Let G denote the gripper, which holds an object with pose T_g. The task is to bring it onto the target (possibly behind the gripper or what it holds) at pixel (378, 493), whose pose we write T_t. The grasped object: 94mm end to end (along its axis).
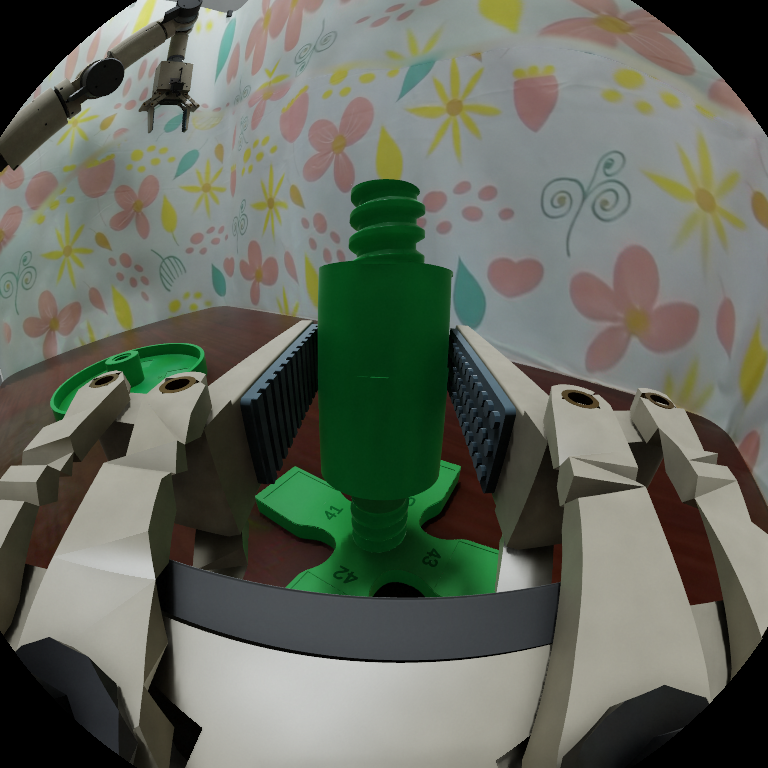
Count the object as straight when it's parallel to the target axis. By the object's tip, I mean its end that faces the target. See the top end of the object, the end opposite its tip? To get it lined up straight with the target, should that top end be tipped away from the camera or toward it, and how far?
Toward the camera, 12 degrees.

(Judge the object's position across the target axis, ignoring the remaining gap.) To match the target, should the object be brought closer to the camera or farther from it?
Farther

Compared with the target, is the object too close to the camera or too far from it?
Too close
